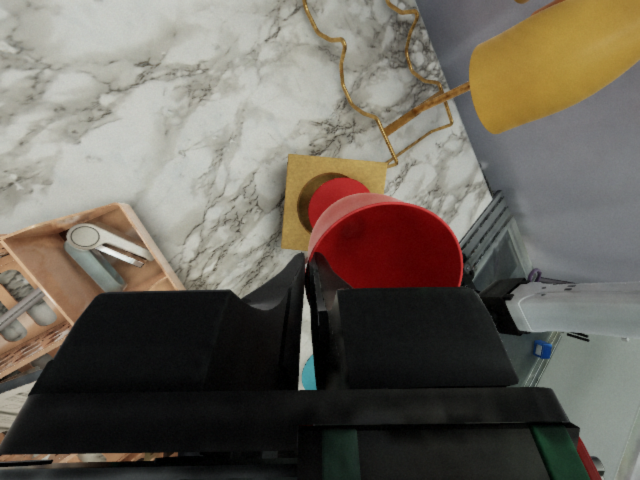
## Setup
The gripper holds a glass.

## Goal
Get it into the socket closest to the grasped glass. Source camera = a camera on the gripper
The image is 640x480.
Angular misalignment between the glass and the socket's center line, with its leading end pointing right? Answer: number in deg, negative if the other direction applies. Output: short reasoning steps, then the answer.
Leading end at (341, 211)
50 mm back along its center line: (348, 223)
If it were straight, that would be at (344, 211)
The difference has a component of 5.0 px right
At about 1.06 px/mm, that's 5.0 / 1.06 = 4.7 mm
Its tail end leans asin(4.7 / 50) = 5° that way, so its leading end points left
Answer: -5

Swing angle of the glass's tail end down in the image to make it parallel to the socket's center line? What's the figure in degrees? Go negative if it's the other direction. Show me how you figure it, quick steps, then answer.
Leading end at (341, 211)
50 mm back along its center line: (348, 223)
If it were straight, that would be at (344, 211)
The difference has a component of 11.6 px down in the image
At about 1.06 px/mm, that's 11.6 / 1.06 = 10.9 mm
Its tail end leans asin(10.9 / 50) = 13° that way, so its leading end points up in the image
Answer: -13

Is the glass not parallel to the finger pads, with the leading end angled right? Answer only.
No

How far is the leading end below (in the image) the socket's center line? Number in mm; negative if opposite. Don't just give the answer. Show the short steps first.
Leading end at (341, 211), socket at (331, 207)
Gap along the axis ≈ 10.9 mm
Pushed straight in, it lands at (341, 211)
Its miss has a component of 4.3 px down in the image
Scale that way ≈ 0.85 px/mm
Offset = 4.3 / 0.85 = 5.1 mm
Answer: 5.1
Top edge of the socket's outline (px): (331, 172)
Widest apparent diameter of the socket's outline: 69 px
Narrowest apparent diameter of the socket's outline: 68 px
